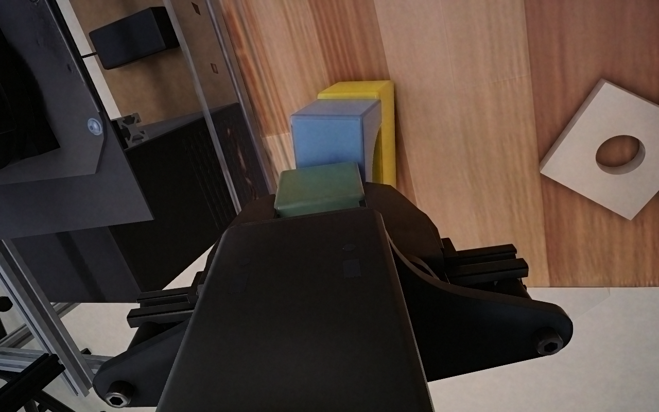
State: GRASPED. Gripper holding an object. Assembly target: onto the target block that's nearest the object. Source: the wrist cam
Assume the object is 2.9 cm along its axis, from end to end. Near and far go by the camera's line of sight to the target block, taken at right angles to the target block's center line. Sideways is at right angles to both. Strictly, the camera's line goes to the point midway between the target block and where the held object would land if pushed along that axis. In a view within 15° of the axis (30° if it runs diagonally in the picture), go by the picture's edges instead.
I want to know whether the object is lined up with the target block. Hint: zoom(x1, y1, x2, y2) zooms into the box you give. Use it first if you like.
zoom(190, 70, 460, 340)
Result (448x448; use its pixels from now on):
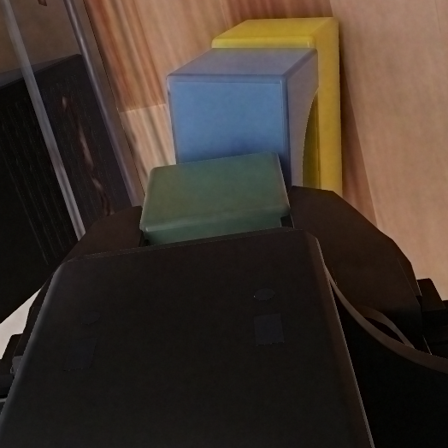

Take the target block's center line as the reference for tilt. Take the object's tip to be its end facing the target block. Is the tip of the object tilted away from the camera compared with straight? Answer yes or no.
yes

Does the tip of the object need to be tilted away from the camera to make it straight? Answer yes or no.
no

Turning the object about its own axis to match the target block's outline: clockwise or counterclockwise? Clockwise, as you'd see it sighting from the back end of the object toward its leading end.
clockwise

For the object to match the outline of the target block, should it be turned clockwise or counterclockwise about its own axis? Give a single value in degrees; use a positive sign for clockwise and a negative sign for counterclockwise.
3

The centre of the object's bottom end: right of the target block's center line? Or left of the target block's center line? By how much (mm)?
0 mm

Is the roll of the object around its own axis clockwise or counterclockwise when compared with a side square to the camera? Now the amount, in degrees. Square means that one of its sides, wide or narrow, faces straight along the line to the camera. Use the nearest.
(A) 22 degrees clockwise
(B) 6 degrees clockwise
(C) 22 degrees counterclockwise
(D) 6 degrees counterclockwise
D

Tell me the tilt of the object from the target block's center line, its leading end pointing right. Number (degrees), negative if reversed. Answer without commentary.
-18

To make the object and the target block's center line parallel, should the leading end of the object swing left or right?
right
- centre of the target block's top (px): [232, 199]
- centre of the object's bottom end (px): [221, 213]
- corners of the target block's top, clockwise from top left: [162, 74], [286, 76], [296, 312], [190, 297]
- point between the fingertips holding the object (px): [222, 245]
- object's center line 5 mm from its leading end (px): [222, 222]
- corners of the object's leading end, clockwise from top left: [149, 165], [277, 148], [289, 257], [171, 272]
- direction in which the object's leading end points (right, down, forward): [-0.03, -0.46, 0.89]
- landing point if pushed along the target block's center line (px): [233, 200]
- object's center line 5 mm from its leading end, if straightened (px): [213, 222]
